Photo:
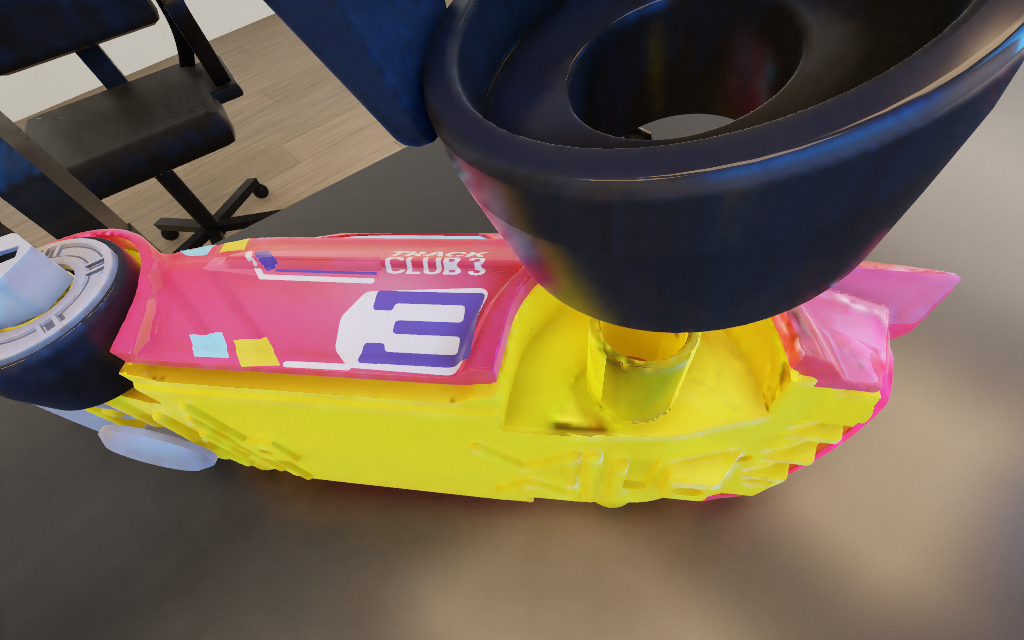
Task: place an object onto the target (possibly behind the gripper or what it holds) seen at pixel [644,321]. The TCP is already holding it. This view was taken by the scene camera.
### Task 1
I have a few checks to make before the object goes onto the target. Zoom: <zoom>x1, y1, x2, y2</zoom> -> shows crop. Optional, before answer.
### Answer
<zoom>380, 0, 1010, 630</zoom>
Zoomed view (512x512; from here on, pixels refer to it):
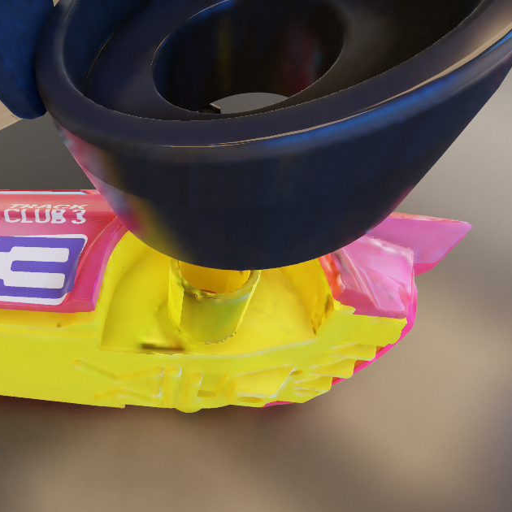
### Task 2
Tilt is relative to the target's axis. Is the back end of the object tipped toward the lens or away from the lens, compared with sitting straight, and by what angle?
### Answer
Toward the lens, 9°
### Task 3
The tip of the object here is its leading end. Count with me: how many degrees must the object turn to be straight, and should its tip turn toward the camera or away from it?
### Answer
9 degrees, toward the camera.
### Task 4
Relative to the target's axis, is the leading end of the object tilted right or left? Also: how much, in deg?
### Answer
9° right
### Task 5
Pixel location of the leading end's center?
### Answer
x=240, y=143
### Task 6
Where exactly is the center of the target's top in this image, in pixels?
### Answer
x=214, y=261
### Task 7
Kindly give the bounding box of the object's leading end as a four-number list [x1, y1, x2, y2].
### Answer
[105, 48, 423, 272]
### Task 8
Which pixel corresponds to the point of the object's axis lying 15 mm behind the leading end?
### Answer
x=239, y=50
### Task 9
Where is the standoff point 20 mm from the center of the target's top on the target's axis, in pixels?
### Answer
x=228, y=198
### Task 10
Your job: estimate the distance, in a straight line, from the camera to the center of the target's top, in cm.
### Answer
8.4 cm
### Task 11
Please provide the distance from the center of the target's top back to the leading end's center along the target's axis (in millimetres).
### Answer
31.9
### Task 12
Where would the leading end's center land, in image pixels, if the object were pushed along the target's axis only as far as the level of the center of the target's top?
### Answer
x=215, y=261
